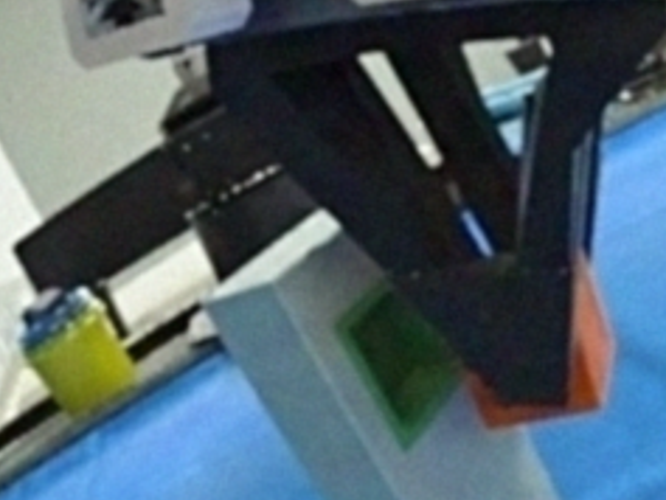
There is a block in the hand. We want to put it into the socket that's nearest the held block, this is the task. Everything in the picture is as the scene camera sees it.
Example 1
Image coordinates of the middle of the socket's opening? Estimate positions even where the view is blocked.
(409, 348)
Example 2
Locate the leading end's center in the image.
(479, 348)
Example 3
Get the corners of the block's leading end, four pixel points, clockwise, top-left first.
(473, 270), (512, 367), (486, 432), (440, 326)
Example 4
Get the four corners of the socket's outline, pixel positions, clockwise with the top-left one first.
(347, 330), (413, 266), (462, 364), (406, 435)
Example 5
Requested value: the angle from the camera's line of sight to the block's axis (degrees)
68°
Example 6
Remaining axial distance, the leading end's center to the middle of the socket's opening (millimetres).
13.5 mm
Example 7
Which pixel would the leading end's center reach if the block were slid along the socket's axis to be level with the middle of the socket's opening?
(429, 356)
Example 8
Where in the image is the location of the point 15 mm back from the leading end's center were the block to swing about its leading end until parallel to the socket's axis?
(541, 339)
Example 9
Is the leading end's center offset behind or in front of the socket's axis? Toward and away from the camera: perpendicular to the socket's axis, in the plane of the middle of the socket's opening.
behind
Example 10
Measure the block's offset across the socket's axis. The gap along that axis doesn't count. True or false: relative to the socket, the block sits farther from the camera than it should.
True
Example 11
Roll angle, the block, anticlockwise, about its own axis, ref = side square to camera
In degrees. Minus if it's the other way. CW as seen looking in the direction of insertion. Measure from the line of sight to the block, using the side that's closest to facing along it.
26
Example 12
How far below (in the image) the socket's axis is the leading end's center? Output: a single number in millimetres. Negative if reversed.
2.4
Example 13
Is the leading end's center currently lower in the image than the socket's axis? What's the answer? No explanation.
yes
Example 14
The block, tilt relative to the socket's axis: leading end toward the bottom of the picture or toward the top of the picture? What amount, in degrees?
down, 3°
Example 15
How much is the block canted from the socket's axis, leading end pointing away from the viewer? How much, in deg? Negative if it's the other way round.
-13
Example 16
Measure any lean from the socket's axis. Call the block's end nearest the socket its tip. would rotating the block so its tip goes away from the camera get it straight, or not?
yes
